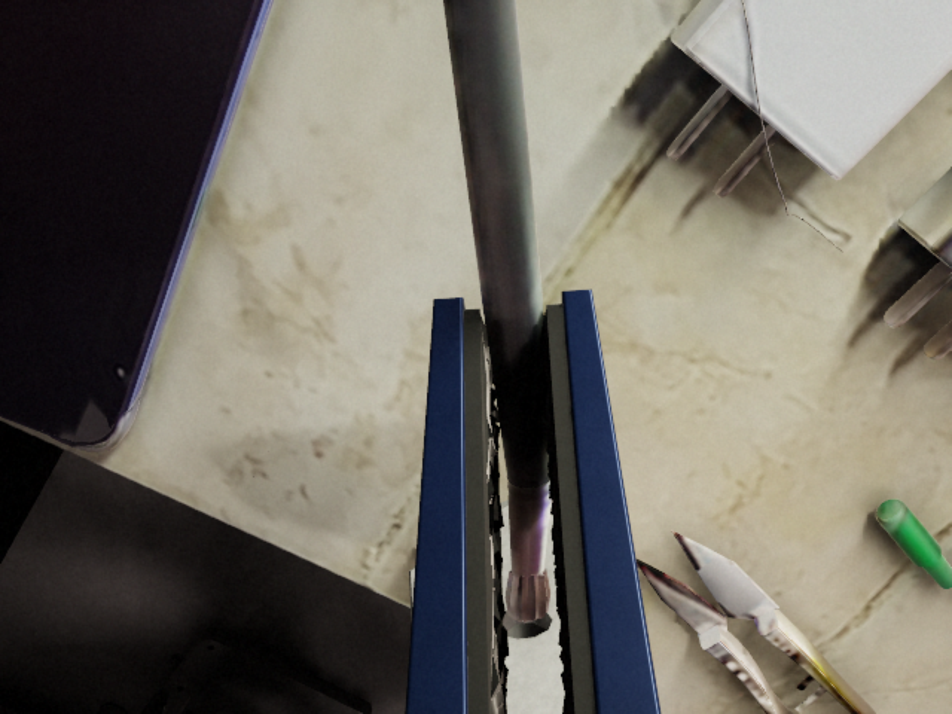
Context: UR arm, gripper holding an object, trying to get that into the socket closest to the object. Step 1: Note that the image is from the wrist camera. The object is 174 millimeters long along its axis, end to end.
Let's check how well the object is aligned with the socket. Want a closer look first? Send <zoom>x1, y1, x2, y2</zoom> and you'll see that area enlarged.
<zoom>420, 484, 650, 714</zoom>
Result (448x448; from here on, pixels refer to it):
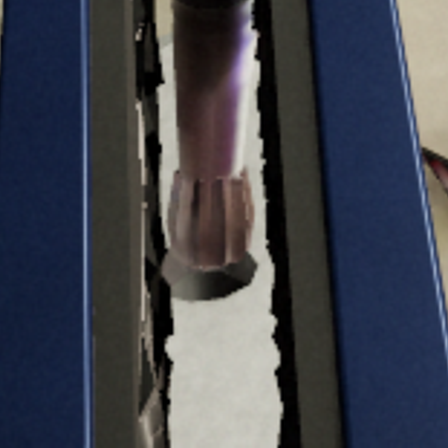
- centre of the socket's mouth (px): (202, 267)
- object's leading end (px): (211, 261)
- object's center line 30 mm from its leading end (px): (200, 84)
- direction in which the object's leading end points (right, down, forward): [0.07, 0.70, 0.71]
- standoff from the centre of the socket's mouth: 19.7 mm
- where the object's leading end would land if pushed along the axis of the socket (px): (218, 320)
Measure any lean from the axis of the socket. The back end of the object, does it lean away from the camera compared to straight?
Yes
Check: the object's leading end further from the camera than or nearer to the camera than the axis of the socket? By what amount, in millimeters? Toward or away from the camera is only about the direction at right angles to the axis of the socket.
nearer, 5.8 mm
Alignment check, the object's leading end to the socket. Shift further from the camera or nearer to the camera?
further
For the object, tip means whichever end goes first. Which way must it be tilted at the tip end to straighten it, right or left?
right
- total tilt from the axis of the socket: 10.5 degrees
